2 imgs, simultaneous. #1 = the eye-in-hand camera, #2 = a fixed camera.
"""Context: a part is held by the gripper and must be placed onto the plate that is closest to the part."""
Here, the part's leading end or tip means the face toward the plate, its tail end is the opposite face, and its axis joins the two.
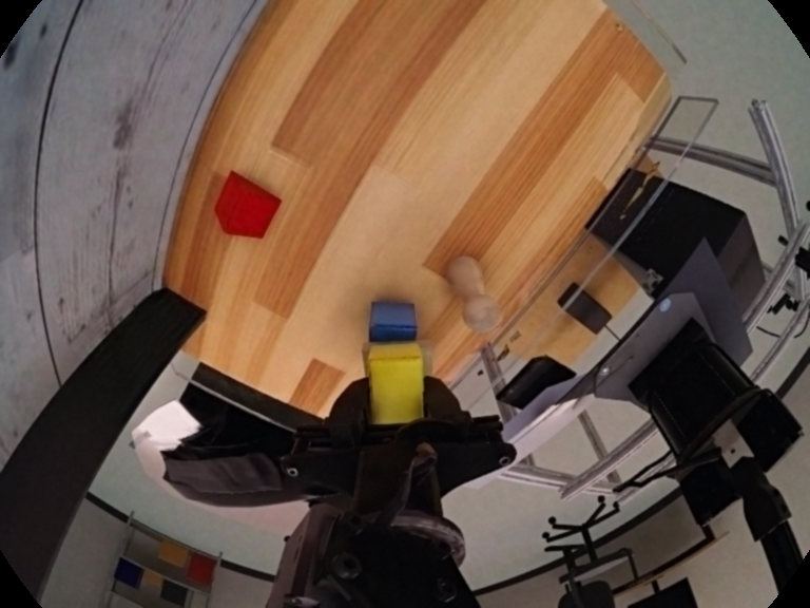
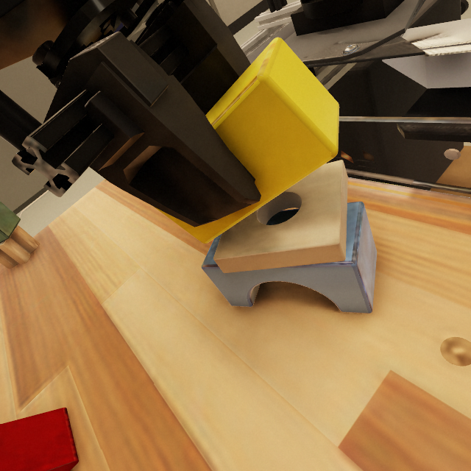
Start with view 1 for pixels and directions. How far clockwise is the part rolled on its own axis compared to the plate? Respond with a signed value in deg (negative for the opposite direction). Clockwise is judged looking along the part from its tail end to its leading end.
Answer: -1

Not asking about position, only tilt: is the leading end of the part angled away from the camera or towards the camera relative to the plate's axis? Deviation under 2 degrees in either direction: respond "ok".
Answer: Away

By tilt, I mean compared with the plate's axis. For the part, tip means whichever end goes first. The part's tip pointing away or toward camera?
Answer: away
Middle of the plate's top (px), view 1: (398, 377)
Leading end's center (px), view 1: (398, 391)
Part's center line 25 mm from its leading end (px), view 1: (398, 408)
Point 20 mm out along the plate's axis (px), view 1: (399, 399)
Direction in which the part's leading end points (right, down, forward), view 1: [-0.02, -0.13, 0.99]
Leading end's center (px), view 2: (267, 182)
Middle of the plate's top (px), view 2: (279, 207)
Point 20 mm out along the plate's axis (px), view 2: (258, 164)
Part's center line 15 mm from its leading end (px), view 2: (234, 154)
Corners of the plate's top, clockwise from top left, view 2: (238, 184), (343, 158), (341, 242), (211, 260)
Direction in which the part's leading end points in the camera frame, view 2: [0.74, 0.57, 0.37]
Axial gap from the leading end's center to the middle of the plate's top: 12.5 mm
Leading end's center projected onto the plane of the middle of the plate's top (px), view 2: (279, 208)
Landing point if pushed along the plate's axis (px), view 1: (397, 377)
